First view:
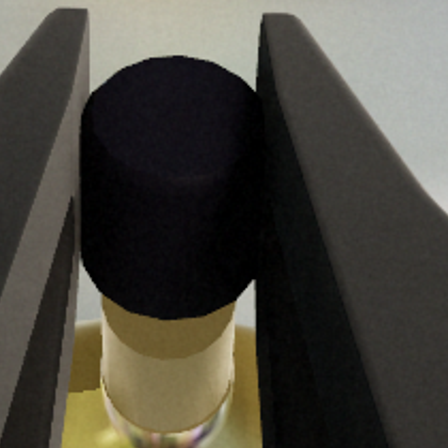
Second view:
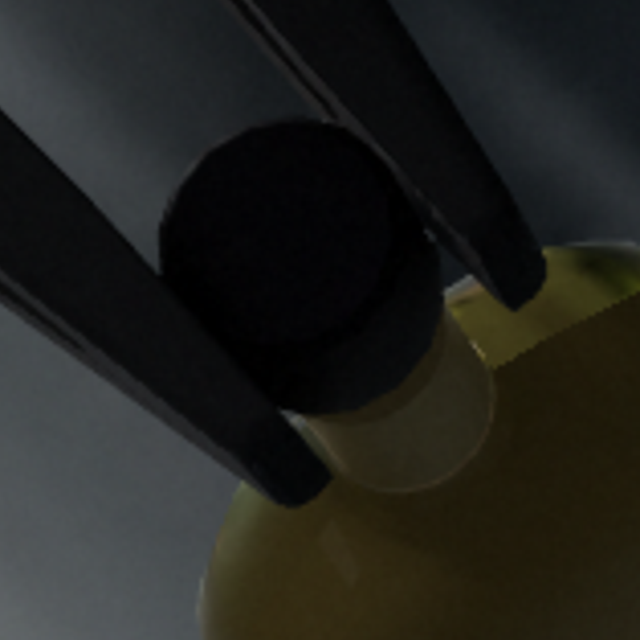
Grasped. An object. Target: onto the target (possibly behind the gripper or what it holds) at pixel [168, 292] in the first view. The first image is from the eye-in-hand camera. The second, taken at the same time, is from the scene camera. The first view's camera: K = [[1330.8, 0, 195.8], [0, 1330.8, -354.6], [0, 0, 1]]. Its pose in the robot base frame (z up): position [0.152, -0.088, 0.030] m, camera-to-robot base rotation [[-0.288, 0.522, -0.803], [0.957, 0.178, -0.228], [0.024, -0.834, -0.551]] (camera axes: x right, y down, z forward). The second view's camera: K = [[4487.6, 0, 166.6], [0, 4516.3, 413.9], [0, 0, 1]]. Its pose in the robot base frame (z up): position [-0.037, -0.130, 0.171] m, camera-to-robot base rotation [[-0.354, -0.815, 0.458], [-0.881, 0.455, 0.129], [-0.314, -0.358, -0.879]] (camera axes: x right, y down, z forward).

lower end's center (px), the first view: (171, 245)
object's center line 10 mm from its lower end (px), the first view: (174, 152)
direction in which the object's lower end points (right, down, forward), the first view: [-0.03, 0.91, 0.40]
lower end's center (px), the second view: (323, 297)
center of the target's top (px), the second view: (357, 339)
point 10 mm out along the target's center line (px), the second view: (311, 277)
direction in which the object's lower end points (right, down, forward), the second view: [0.22, 0.24, 0.95]
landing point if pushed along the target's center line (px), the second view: (354, 340)
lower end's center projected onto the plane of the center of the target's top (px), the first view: (170, 293)

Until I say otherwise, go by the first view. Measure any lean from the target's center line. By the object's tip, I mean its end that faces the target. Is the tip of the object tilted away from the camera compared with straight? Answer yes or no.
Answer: no

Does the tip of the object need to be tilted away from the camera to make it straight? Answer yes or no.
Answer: yes

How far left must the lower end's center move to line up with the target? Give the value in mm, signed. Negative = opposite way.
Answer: 0

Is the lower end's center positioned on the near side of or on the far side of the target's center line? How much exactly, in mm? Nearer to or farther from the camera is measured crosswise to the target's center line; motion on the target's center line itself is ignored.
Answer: 0 mm
